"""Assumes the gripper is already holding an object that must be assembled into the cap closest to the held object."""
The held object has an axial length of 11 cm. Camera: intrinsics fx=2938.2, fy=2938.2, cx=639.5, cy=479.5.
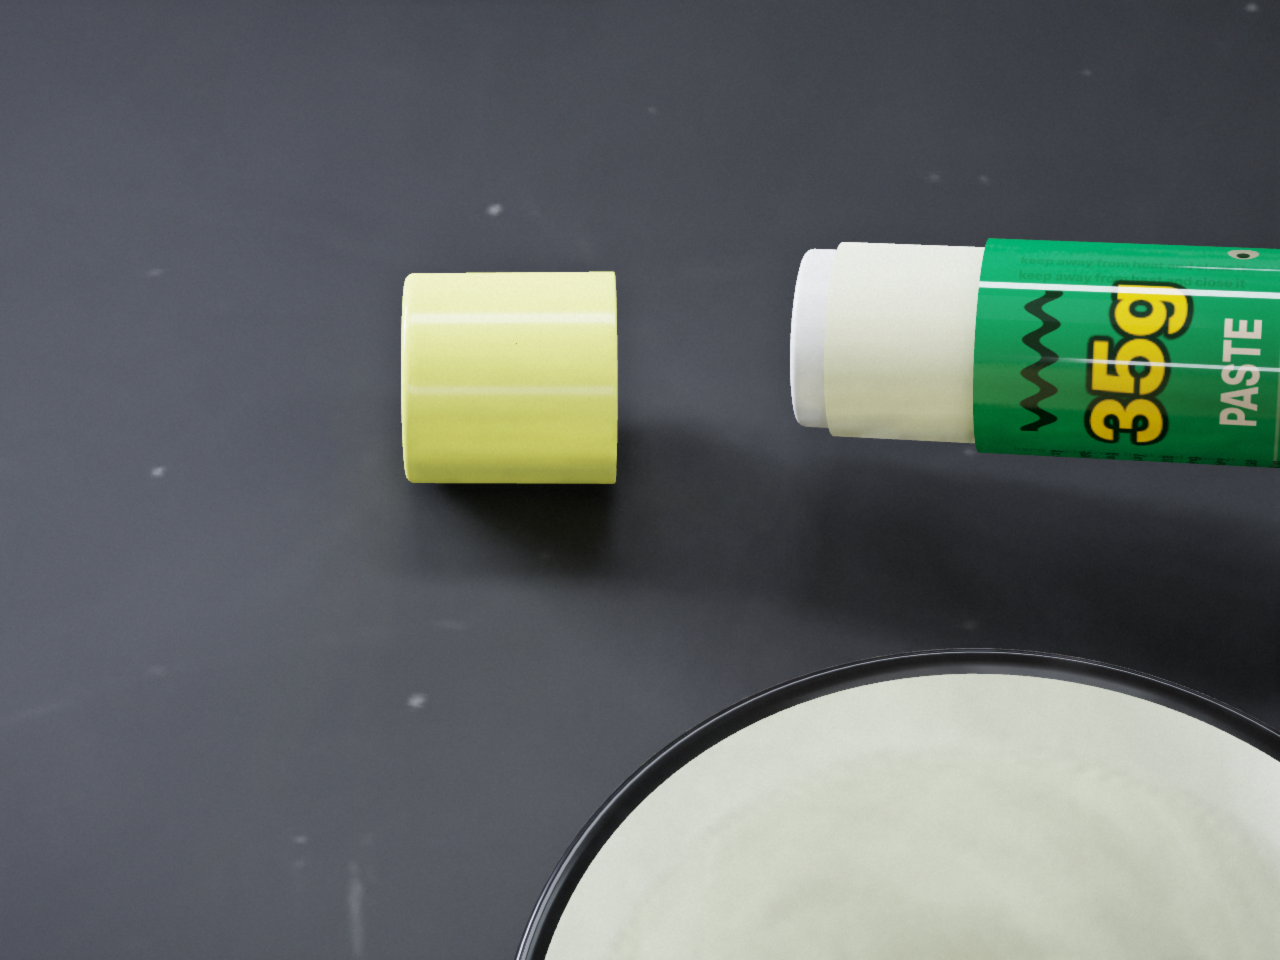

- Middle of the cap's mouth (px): (614, 377)
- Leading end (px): (803, 337)
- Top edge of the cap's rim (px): (614, 280)
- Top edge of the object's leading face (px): (807, 248)
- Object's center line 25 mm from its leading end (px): (982, 345)
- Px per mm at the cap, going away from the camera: 0.2
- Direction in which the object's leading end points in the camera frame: [-0.98, -0.05, 0.20]
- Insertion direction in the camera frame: [-1.00, 0.00, -0.03]
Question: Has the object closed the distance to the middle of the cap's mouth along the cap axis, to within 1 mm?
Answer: No
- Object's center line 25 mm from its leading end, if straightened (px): (981, 337)
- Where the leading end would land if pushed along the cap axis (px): (616, 337)
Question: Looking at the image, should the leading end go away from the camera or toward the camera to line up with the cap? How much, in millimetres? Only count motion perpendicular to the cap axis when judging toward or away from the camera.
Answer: Hard to tell from this view: probably between 1.0 mm toward and 24.0 mm away. A closer look or another angle would help.
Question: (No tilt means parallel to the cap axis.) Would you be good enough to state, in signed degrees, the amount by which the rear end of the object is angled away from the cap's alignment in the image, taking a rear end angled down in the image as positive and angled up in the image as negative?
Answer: +3°
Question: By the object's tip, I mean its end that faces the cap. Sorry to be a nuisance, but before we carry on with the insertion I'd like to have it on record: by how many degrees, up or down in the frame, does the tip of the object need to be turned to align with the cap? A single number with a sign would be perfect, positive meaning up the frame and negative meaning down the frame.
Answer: -3°
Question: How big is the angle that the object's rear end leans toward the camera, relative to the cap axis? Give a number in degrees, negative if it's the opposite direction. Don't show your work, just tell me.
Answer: 14
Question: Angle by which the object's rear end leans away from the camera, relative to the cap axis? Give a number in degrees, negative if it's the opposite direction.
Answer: -14
